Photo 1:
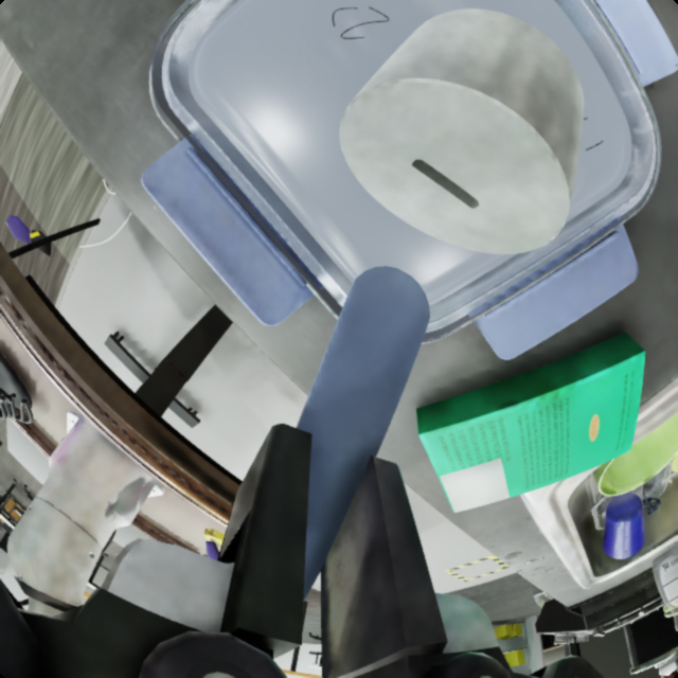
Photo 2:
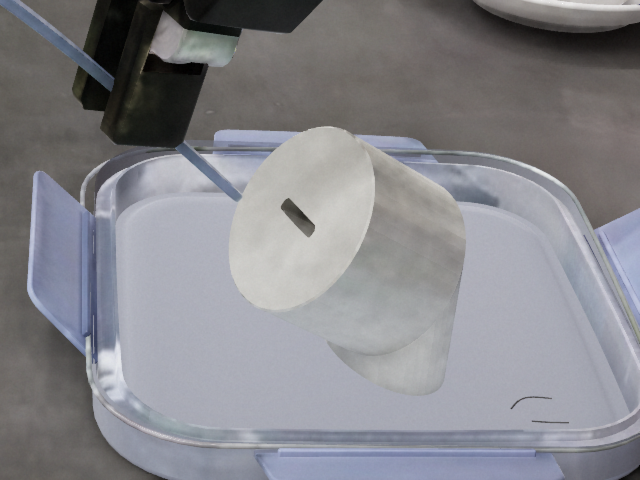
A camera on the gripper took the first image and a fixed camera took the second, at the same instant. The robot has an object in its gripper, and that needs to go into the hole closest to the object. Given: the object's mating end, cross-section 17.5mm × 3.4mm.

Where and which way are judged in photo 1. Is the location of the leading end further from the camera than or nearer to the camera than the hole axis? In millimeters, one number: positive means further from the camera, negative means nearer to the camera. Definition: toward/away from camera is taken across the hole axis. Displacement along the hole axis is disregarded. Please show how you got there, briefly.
Photo 1: leading end at x=402, y=272, hole at x=446, y=183
Photo 2: leading end at x=234, y=193, hole at x=297, y=217
Let g be the gap along the axis, d the offset away from photo 1's camera, and s the offset to the right in photo 1
s ≈ 0.0 mm
In photo 1 it looks 20.6 mm out along the axis: 0.8 g + 0.6 d = 20.6
In photo 2 it looks 2.1 mm across the axis (down is positive): 1.0 d - 0.04 s = 2.1
Solving: g = 24.2 mm, d = 2.1 mm
Final answer: 2.1
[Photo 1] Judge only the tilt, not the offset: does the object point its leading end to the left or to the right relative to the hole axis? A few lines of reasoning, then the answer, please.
Leading end at x=402, y=272
30 mm back along its center line: x=349, y=410
If it were straight, that would be at x=334, y=402
The difference has a component of 16.6 px to the right
At about 5.21 px/mm, that's 16.6 / 5.21 = 3.2 mm
Its rear end leans asin(3.2 / 30) = 6° that way, so its leading end points to the left
Final answer: left
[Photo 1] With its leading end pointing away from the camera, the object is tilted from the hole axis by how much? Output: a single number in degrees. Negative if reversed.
9
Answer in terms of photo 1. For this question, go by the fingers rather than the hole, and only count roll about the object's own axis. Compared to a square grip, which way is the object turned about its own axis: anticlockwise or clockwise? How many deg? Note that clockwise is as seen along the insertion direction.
1 degree anticlockwise
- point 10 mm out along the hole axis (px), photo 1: x=431, y=215
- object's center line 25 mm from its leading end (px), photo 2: x=180, y=148
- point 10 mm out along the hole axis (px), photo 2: x=273, y=204
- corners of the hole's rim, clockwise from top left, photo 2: x=287, y=196, x=317, y=227, x=308, y=239, x=279, y=207
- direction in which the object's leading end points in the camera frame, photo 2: [0.53, 0.45, 0.72]
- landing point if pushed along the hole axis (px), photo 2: x=294, y=224
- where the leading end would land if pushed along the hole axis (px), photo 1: x=444, y=188
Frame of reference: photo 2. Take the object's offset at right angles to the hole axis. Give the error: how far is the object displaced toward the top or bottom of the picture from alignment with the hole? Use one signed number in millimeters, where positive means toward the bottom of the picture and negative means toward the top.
+2.1 mm
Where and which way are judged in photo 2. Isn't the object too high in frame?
No
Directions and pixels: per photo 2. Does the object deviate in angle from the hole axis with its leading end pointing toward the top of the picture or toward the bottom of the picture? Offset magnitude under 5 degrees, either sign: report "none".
down
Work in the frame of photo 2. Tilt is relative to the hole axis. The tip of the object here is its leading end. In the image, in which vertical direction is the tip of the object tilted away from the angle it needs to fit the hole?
Down
